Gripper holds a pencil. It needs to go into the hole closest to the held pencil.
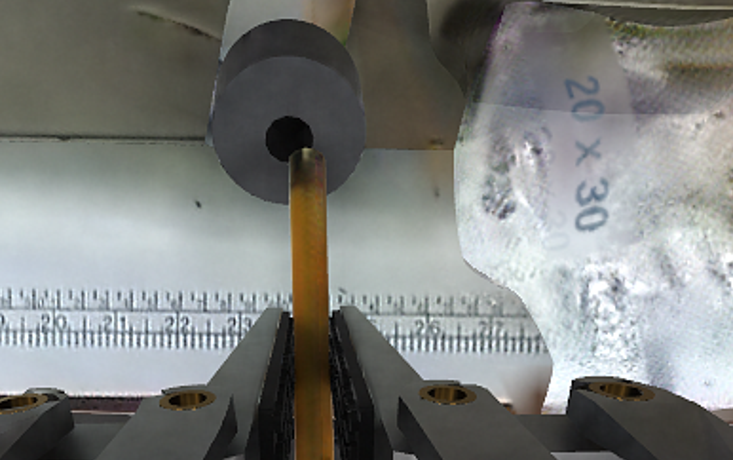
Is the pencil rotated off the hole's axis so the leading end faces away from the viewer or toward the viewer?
Toward
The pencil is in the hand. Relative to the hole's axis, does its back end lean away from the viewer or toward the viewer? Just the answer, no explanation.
Away
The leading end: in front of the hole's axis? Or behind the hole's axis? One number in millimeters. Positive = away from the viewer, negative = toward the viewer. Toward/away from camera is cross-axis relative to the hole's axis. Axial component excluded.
0.6
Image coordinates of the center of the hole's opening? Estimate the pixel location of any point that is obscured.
(289, 140)
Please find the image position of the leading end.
(306, 158)
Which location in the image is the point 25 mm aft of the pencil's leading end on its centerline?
(308, 228)
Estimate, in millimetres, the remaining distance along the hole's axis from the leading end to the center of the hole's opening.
8.7 mm
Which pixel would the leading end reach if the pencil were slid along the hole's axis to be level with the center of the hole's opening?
(306, 141)
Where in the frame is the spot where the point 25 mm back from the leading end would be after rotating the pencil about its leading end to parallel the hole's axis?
(308, 212)
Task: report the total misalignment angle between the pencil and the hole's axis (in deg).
15.5
